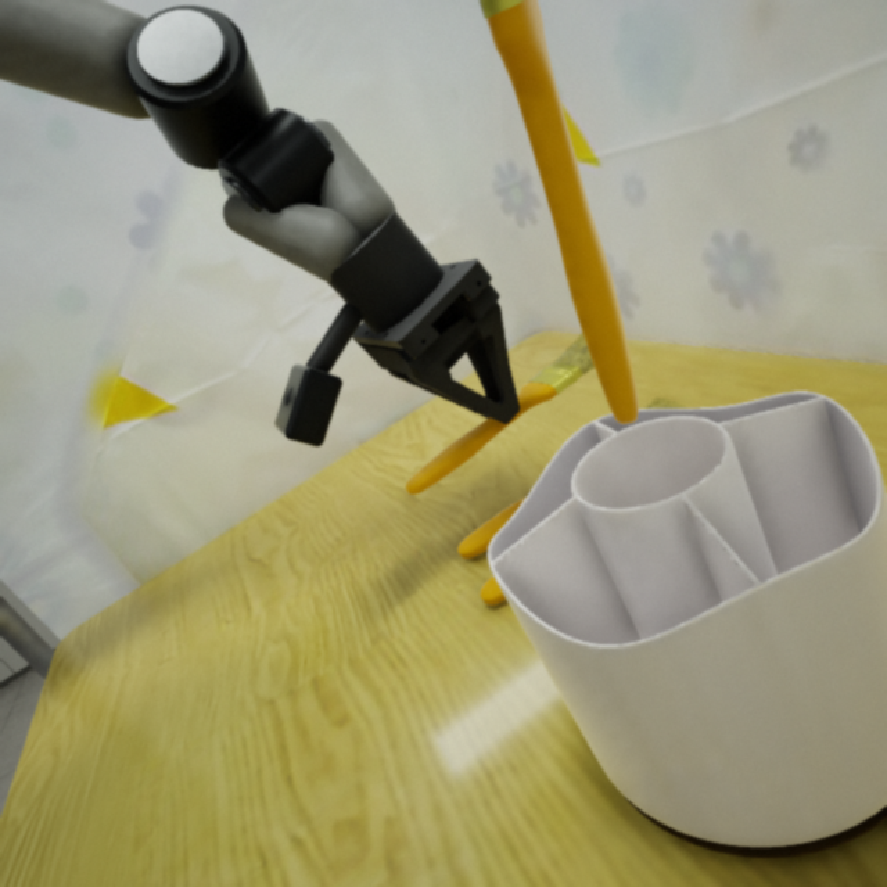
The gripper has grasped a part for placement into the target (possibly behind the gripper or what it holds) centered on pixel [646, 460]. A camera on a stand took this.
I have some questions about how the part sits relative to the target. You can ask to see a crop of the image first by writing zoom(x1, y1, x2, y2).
zoom(480, 150, 810, 480)
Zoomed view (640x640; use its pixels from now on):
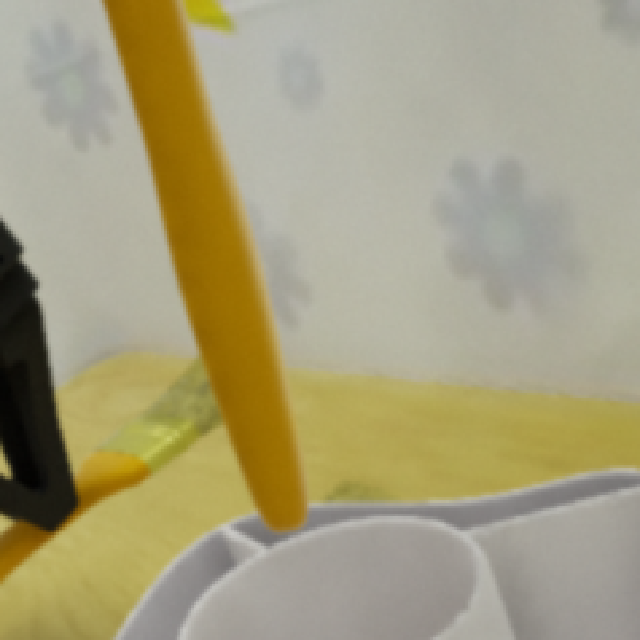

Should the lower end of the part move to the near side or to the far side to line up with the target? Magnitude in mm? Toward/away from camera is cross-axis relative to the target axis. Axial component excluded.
0.3 mm to the near side

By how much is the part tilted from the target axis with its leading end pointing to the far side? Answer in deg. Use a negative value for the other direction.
7

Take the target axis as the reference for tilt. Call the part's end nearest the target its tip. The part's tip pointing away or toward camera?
away

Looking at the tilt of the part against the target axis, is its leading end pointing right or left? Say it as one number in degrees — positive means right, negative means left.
-5

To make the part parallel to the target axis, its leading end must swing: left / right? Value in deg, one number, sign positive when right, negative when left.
5
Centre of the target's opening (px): (323, 602)
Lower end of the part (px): (290, 520)
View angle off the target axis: 59°
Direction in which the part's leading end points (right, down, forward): [0.37, 0.78, 0.50]
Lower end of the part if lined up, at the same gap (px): (290, 521)
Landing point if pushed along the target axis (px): (323, 601)
